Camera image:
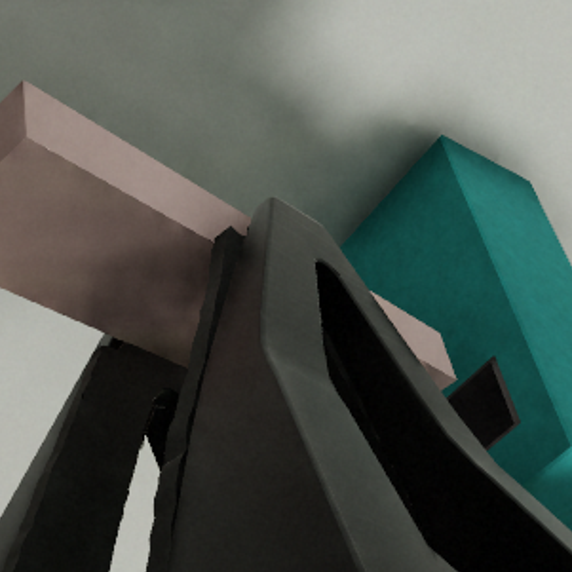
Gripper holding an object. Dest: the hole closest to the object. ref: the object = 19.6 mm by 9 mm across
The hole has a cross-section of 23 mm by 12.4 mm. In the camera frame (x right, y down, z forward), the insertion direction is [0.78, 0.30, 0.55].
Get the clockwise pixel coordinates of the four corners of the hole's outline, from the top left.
(402, 441), (490, 362), (514, 423), (419, 502)
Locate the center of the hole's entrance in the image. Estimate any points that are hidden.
(454, 433)
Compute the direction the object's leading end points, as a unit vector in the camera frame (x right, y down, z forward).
[0.63, 0.37, 0.69]
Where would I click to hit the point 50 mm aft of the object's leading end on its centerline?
(155, 263)
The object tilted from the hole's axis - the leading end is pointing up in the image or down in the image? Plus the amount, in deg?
Down, 6°
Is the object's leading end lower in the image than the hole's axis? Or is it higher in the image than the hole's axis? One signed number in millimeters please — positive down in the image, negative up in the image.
-4.0
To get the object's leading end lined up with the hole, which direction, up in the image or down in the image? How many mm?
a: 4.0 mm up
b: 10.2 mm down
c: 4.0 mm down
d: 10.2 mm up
c
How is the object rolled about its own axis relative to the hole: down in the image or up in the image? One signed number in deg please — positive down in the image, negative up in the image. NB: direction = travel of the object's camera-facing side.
2
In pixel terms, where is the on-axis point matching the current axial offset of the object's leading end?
(388, 412)
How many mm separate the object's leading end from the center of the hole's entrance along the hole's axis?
14.3 mm
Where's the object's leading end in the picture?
(399, 389)
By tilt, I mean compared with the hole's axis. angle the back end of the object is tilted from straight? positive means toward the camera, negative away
+11°
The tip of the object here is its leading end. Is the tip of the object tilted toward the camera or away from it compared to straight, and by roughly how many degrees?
Away from the camera, 11°
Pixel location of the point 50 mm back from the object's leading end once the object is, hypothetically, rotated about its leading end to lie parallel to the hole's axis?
(106, 292)
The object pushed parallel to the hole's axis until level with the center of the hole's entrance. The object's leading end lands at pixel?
(465, 410)
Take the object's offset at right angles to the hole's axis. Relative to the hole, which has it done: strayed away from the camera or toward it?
toward
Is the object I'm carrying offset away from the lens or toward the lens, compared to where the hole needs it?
It's offset toward the lens.
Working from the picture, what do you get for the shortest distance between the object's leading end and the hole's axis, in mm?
4.1 mm
